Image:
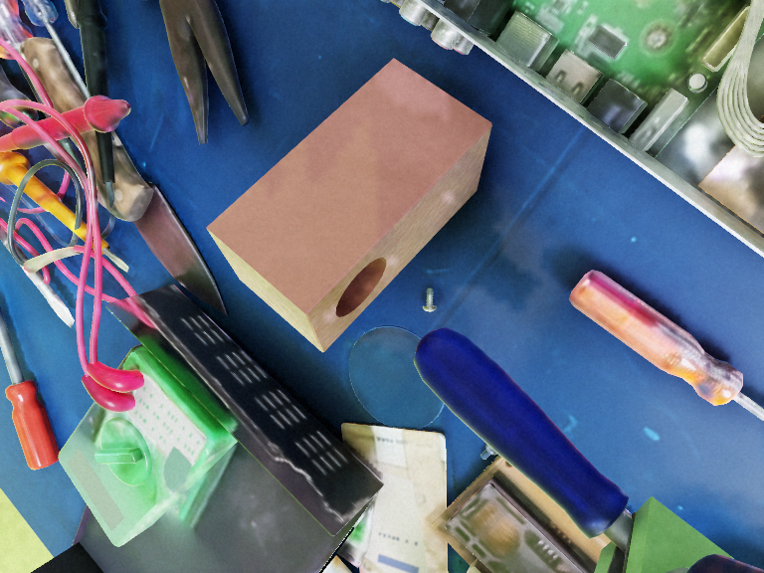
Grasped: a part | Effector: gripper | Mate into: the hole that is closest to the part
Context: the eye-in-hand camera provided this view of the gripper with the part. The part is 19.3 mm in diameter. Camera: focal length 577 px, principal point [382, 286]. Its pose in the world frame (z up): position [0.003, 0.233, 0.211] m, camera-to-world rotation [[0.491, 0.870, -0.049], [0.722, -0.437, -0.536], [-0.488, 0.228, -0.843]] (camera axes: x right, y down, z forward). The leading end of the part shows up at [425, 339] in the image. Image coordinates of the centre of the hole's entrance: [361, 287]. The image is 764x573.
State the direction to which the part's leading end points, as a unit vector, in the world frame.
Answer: [-0.90, -0.41, -0.15]

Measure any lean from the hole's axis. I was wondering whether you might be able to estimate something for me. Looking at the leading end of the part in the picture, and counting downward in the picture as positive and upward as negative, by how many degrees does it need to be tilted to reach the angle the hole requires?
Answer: +5°

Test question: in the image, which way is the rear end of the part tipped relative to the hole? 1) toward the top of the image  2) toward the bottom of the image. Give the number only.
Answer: 2

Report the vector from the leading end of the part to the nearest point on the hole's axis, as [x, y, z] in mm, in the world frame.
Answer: [0.0, -0.1, 0.0]

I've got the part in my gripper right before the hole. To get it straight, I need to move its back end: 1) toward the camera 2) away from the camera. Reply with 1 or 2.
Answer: 2

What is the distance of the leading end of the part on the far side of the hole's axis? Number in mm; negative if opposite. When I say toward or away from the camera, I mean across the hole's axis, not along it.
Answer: 0

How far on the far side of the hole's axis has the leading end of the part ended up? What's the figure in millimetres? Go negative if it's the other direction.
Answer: 0

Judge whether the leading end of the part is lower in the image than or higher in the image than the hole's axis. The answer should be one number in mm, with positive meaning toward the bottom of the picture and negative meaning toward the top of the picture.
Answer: 0

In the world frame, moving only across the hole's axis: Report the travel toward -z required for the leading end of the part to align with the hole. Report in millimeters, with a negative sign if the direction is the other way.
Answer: 0

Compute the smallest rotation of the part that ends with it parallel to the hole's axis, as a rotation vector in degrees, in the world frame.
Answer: [-4, 8, 0]

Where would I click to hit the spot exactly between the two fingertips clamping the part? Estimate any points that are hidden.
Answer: [671, 560]

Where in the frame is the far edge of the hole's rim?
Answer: [369, 294]

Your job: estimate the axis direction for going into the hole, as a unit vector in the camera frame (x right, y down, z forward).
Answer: [-0.75, -0.61, 0.27]

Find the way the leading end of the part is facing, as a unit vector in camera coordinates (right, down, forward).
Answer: [-0.66, -0.64, 0.39]

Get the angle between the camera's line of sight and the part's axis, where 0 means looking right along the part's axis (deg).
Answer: 74°

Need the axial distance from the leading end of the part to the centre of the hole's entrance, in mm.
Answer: 26 mm

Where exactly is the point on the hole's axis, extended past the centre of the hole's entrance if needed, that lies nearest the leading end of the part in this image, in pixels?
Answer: [425, 339]

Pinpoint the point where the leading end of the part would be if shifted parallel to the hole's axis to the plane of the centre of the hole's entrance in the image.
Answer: [361, 287]
